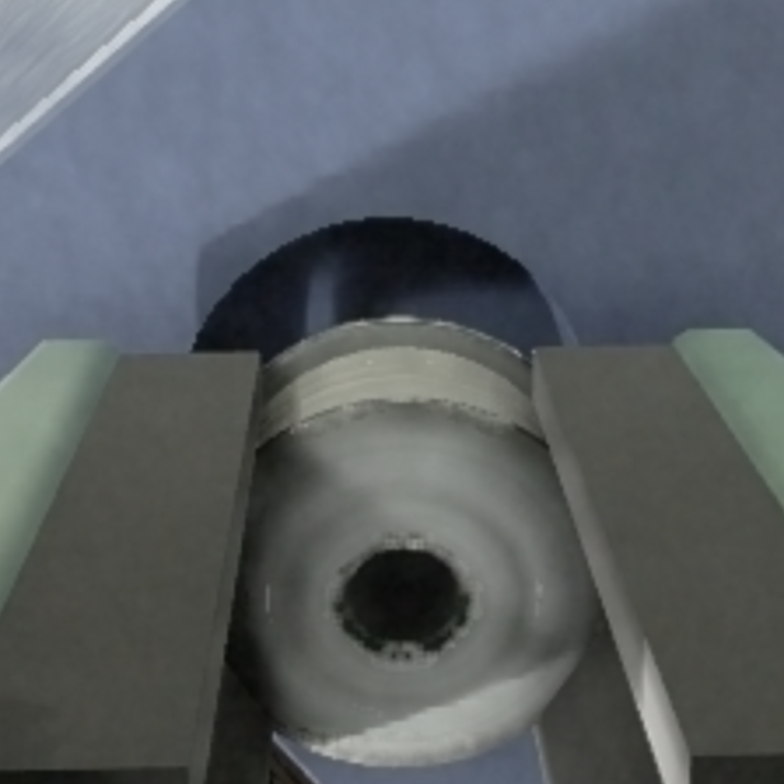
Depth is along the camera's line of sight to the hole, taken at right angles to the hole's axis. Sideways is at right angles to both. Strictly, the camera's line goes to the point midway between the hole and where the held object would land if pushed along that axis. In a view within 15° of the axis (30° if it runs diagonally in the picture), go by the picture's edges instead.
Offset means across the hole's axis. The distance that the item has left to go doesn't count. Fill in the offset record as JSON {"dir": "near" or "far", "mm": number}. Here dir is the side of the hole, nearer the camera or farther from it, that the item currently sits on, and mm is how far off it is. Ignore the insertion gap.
{"dir": "far", "mm": 1.7}
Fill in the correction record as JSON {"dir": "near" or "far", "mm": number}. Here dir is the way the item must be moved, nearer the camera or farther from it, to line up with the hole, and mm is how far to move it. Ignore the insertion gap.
{"dir": "near", "mm": 1.7}
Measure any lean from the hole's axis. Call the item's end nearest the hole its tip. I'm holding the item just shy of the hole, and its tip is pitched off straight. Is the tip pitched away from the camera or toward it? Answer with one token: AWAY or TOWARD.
TOWARD
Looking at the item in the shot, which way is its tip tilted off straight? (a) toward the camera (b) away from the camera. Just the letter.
a
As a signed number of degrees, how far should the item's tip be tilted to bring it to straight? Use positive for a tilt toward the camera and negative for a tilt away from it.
-8°
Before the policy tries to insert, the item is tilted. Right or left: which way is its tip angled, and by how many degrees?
Right, 9 degrees
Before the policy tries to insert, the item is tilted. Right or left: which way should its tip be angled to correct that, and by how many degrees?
Left, 9 degrees
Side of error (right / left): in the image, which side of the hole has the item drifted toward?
Left
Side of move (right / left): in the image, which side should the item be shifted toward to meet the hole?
Right
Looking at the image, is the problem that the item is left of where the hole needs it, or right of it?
It's left of it.
